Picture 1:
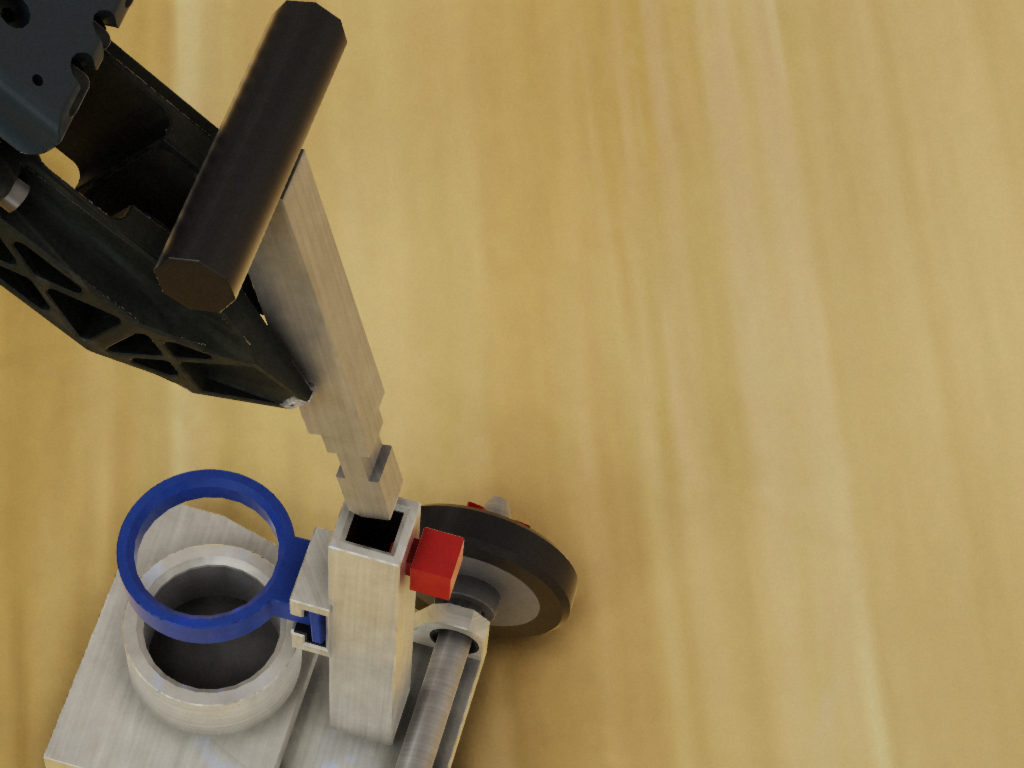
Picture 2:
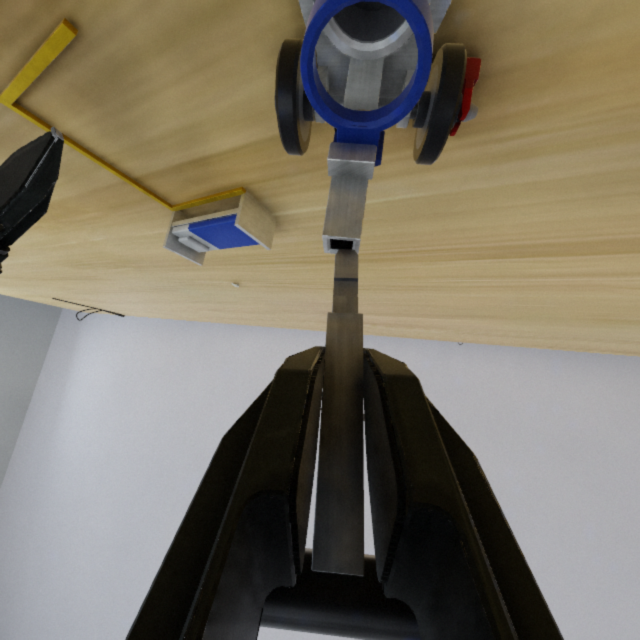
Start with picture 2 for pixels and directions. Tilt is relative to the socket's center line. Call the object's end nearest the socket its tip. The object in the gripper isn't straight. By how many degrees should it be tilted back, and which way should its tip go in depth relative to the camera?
15°, tip toward the camera

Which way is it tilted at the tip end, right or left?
left

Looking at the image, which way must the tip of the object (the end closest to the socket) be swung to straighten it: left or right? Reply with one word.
right

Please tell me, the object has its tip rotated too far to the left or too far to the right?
Too far to the left.

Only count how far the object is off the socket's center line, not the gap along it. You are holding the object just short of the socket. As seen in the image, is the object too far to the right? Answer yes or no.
Yes

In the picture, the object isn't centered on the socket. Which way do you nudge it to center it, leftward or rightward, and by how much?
Leftward, 3 mm

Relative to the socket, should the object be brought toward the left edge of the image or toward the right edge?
It should be brought toward the left edge.
